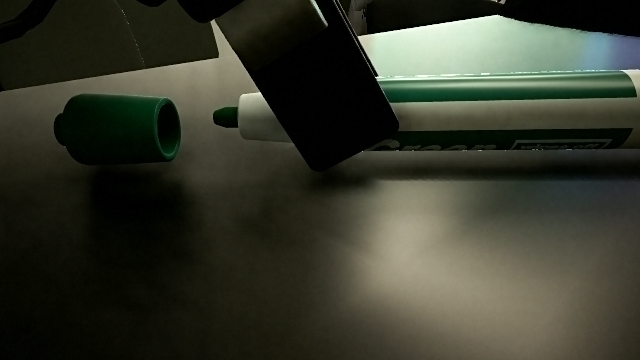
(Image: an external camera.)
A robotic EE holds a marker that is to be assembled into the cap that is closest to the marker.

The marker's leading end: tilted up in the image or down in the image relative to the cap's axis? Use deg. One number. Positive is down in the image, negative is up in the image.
0
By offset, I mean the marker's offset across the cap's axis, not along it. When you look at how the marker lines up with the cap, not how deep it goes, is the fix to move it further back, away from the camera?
No
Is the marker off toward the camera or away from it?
away
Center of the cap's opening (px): [168, 129]
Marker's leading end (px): [214, 117]
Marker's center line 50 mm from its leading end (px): [418, 113]
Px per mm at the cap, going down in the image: 4.1
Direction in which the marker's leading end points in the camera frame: [-1.00, 0.01, 0.06]
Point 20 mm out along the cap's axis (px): [249, 128]
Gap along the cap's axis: 10.9 mm
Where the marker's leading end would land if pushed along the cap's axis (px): [171, 118]
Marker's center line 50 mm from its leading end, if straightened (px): [419, 115]
